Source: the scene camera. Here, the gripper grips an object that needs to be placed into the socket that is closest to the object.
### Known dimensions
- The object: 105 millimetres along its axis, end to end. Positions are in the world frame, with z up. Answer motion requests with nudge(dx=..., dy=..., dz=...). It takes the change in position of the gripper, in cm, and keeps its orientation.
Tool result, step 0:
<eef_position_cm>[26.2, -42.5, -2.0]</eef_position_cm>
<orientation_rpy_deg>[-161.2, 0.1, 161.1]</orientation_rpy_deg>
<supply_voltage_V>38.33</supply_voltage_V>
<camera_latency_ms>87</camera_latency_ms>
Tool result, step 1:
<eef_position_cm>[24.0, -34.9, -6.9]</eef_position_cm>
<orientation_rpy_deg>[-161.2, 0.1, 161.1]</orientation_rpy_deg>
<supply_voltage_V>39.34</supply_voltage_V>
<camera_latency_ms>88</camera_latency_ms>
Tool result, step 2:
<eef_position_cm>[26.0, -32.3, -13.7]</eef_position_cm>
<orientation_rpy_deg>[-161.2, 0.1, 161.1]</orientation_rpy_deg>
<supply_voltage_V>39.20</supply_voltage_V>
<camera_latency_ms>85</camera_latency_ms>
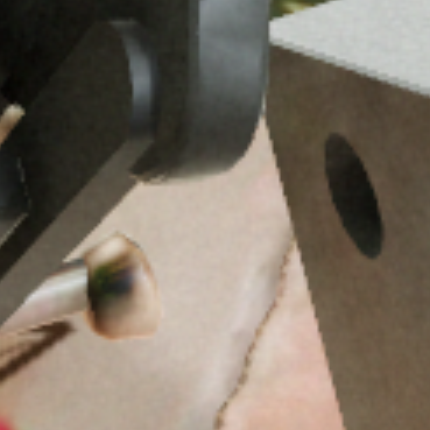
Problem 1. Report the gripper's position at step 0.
[26.2, -42.5, -2.0]
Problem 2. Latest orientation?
[-161.2, 0.1, 161.1]
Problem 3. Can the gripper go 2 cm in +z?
nudge(dx=0.0, dy=0.0, dz=2.0)
